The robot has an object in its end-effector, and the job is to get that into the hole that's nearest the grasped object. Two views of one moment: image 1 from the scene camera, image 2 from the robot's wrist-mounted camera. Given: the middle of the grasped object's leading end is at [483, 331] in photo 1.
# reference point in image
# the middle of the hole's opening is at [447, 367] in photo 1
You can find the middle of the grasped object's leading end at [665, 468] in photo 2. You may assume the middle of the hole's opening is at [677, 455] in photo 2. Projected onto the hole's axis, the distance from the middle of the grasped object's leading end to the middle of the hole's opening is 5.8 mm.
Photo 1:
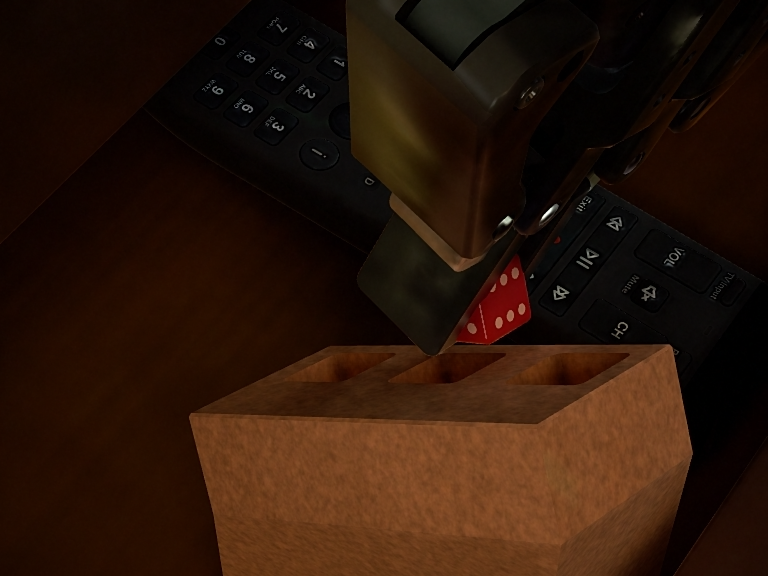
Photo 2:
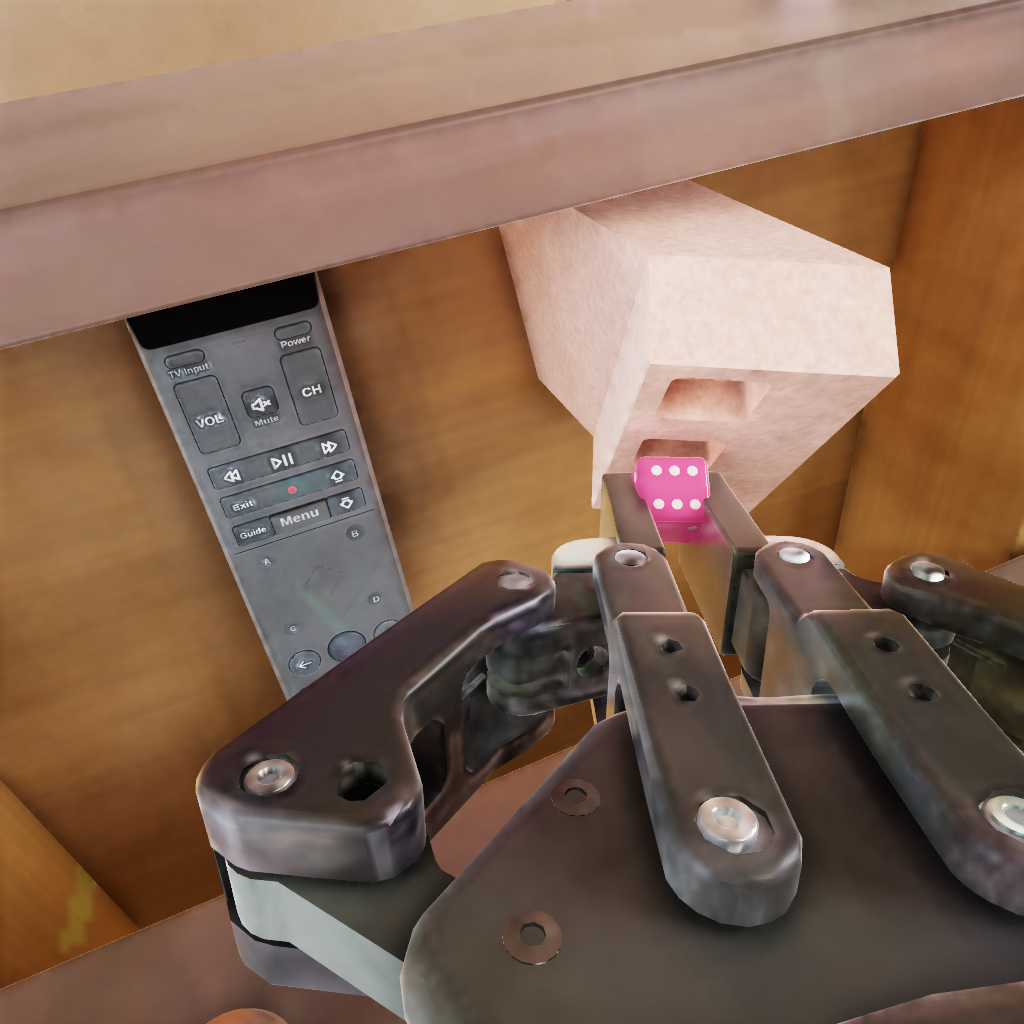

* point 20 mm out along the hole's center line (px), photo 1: [424, 265]
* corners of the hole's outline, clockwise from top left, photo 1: [383, 382], [440, 352], [511, 352], [454, 383]
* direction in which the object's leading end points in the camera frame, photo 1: [0.19, 0.94, 0.29]
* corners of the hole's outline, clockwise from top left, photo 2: [643, 438], [728, 442], [707, 471], [630, 466]
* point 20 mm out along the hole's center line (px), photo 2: [677, 545]
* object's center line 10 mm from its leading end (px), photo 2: [668, 514]
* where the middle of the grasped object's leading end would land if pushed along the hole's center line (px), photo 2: [665, 441]
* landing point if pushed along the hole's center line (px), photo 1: [490, 360]
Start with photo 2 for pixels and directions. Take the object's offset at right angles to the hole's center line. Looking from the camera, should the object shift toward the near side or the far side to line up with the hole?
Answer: Far side
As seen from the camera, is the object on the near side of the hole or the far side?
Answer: near
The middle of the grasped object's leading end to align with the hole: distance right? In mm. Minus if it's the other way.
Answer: +2
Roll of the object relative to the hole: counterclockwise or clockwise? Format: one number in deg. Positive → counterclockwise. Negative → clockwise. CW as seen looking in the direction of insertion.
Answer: -1.0
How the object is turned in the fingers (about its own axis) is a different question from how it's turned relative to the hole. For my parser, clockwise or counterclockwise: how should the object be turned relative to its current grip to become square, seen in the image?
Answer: counterclockwise
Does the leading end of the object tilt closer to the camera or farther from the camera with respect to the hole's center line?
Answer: farther
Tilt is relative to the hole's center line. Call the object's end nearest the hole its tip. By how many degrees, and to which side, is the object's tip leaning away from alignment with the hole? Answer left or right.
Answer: 3.9 degrees, left
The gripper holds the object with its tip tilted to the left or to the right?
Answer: The tip is tilted to the left.
